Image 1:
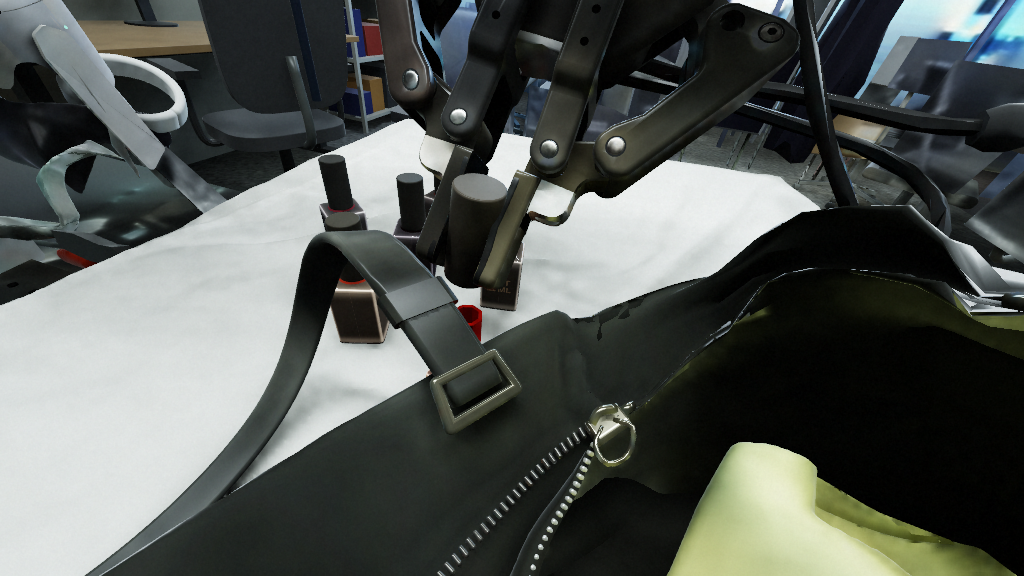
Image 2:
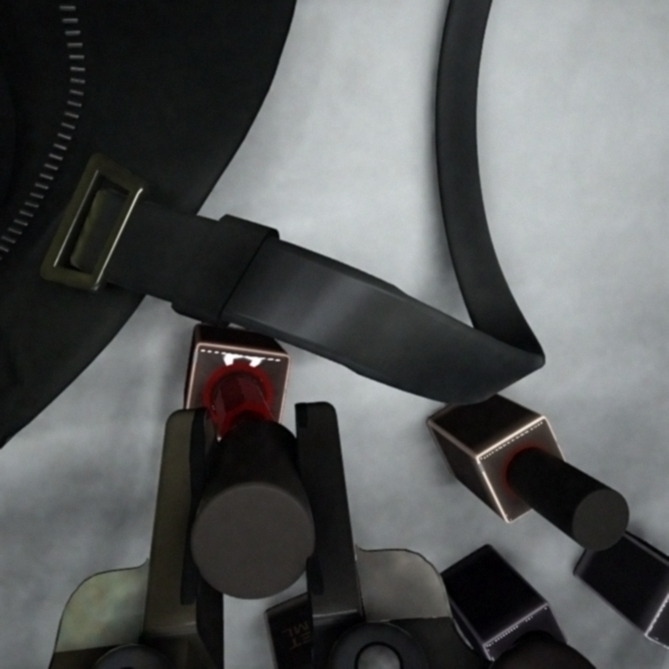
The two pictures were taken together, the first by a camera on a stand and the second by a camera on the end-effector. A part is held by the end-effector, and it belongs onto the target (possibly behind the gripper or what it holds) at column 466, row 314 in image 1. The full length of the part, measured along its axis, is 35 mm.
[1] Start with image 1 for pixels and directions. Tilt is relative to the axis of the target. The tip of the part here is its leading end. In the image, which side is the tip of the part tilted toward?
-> Left

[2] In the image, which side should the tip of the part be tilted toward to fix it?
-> Right

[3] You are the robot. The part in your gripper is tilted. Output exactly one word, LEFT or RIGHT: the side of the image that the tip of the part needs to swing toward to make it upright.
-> RIGHT

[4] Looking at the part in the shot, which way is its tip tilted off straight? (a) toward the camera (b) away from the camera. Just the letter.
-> b

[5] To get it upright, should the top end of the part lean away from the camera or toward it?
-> away

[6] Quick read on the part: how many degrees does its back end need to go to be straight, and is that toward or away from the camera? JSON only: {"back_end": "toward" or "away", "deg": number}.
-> {"back_end": "away", "deg": 5}
